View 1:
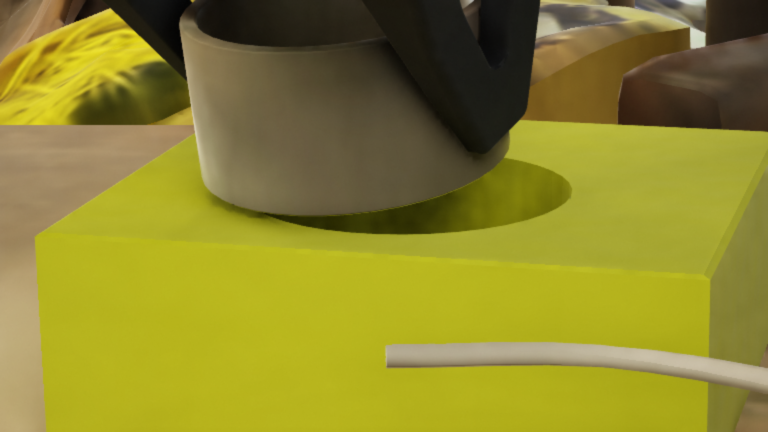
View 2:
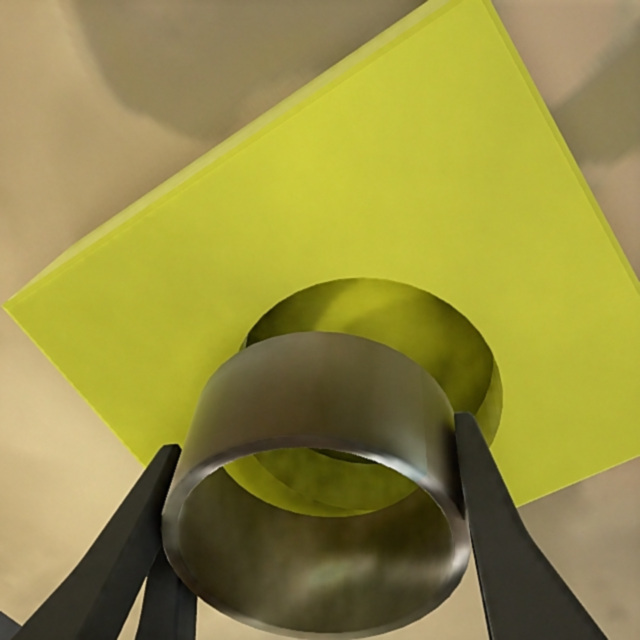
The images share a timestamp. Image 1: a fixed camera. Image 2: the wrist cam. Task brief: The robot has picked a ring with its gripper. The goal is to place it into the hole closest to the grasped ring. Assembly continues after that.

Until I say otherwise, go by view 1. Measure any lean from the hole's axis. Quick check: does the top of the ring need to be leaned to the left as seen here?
No.

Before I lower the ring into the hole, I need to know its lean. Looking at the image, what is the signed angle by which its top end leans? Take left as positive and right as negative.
5°

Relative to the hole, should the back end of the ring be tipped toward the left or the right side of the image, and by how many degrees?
Toward the right side, 5 degrees

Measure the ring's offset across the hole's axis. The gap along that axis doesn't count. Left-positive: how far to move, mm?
-9.4 mm

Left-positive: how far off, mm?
9.4 mm

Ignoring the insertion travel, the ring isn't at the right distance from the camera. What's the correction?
Bring it closer to the camera.

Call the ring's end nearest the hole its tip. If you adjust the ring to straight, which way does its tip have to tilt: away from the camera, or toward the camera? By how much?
Toward the camera, 7 degrees

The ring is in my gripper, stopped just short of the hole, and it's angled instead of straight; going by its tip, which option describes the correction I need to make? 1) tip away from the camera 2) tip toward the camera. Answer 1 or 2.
2
